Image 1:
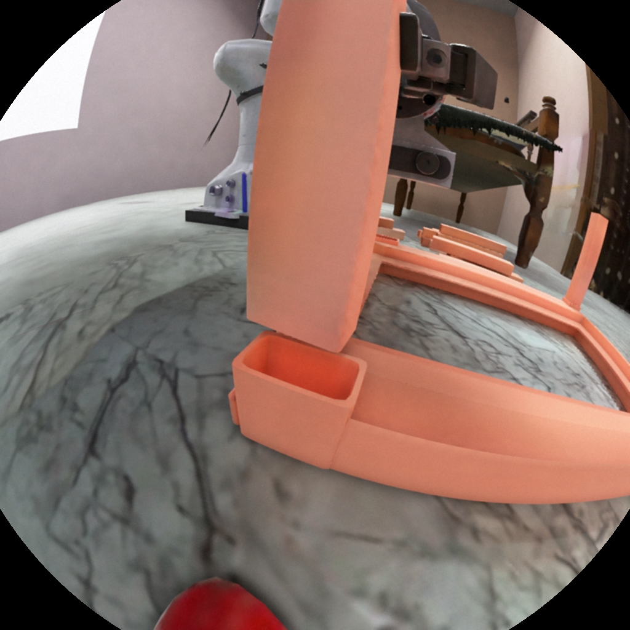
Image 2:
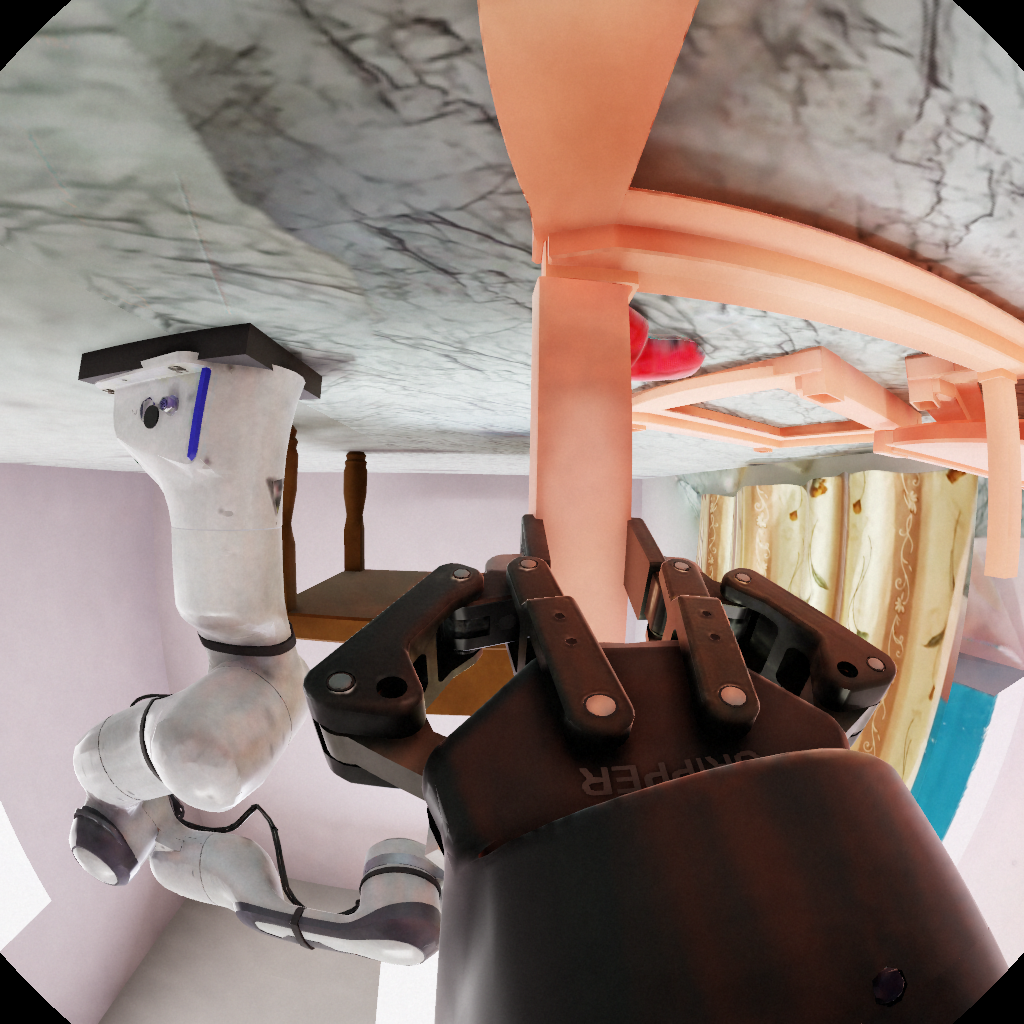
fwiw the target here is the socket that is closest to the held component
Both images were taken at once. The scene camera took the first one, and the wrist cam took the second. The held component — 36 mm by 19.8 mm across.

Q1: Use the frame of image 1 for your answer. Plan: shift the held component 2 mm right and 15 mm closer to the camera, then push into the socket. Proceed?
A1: Not yet. Roll the held component 5.1° counterclockwise, as seen from its tail end. Then make that move, and guide it straight in.

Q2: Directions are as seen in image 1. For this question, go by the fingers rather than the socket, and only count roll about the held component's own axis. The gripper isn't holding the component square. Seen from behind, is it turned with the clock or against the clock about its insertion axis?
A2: It's turned with the clock.

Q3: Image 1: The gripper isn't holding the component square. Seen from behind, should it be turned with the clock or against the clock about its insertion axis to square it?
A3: It should be turned against the clock.
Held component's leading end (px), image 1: [301, 322]
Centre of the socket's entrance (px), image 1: [301, 364]
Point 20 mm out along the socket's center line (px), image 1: [308, 310]
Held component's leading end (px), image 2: [579, 290]
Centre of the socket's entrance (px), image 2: [588, 291]
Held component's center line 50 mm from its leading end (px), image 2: [580, 409]
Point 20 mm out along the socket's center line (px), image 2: [589, 332]
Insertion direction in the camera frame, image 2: [0.02, -1.00, -0.02]
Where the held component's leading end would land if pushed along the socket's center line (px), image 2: [578, 276]
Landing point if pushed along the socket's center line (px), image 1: [300, 337]
